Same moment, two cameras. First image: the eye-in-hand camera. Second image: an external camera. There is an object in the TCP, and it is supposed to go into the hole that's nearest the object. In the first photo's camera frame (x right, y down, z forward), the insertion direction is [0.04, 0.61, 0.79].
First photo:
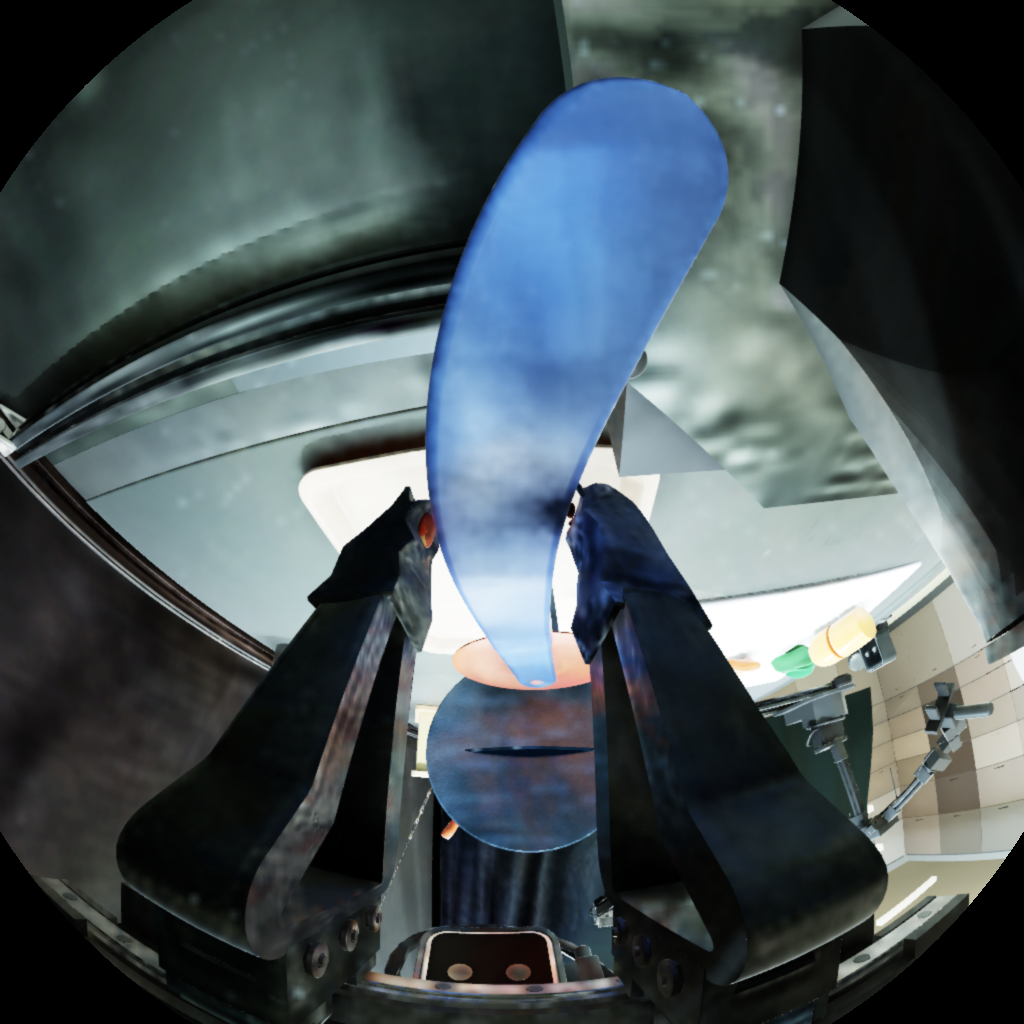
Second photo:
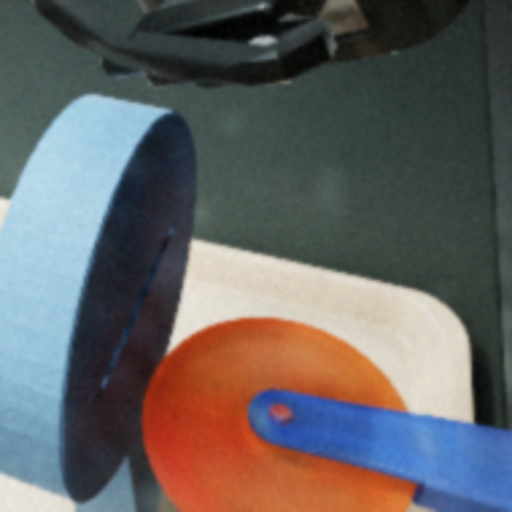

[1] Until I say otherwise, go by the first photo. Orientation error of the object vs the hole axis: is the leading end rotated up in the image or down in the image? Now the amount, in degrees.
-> 4° down
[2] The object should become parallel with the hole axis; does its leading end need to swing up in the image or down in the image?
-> up
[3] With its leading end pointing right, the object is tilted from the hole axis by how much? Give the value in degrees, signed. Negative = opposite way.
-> -1
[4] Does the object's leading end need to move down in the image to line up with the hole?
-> yes
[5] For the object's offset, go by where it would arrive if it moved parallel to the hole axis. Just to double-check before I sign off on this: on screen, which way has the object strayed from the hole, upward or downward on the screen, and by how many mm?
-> Upward, 26.5 mm
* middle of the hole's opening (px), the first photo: (531, 751)
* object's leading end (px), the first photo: (535, 689)
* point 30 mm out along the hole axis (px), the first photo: (531, 745)
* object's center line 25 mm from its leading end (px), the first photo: (536, 669)
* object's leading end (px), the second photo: (150, 382)
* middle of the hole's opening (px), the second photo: (139, 303)
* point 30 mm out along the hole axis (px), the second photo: (276, 343)
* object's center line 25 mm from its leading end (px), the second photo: (255, 421)
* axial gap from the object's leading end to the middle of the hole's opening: 2.1 mm
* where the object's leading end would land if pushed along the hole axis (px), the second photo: (141, 379)
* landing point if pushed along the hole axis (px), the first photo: (535, 690)
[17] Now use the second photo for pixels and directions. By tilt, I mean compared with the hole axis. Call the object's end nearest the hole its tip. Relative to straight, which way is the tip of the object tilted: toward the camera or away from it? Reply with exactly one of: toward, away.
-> toward
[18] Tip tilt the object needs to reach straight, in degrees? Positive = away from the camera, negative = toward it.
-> +3°
